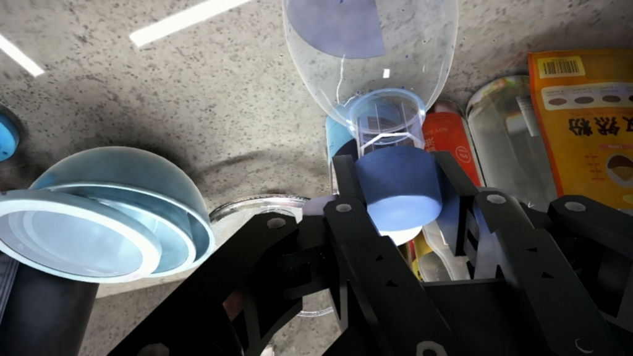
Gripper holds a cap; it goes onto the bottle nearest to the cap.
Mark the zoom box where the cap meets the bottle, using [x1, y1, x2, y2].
[330, 110, 450, 230]
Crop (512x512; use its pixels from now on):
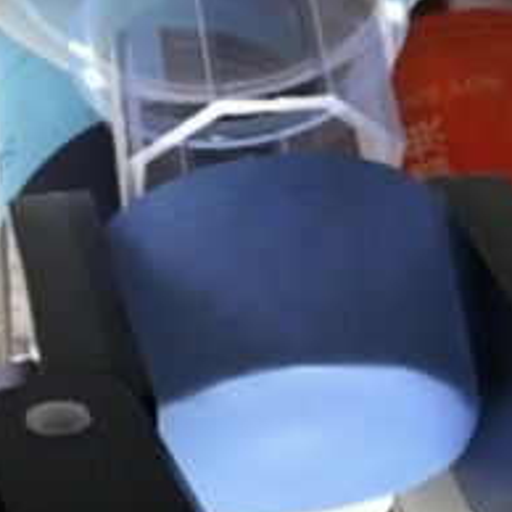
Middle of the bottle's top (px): (261, 187)
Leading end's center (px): (265, 251)
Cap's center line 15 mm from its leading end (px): (289, 409)
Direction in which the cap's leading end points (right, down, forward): [-0.05, -0.86, 0.51]
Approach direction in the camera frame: [-0.04, -0.82, 0.58]
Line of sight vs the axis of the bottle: 53°
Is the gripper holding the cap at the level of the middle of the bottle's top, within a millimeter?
No
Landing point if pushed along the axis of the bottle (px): (257, 203)
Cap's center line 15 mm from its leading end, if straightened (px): (290, 402)
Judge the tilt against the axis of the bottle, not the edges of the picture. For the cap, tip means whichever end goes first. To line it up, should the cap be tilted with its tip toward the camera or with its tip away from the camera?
Tilt it 5° with its tip away from the camera.
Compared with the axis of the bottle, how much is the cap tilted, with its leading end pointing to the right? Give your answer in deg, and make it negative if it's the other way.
0
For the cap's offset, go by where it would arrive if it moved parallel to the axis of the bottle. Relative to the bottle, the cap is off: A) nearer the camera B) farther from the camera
B
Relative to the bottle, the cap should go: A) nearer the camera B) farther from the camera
A
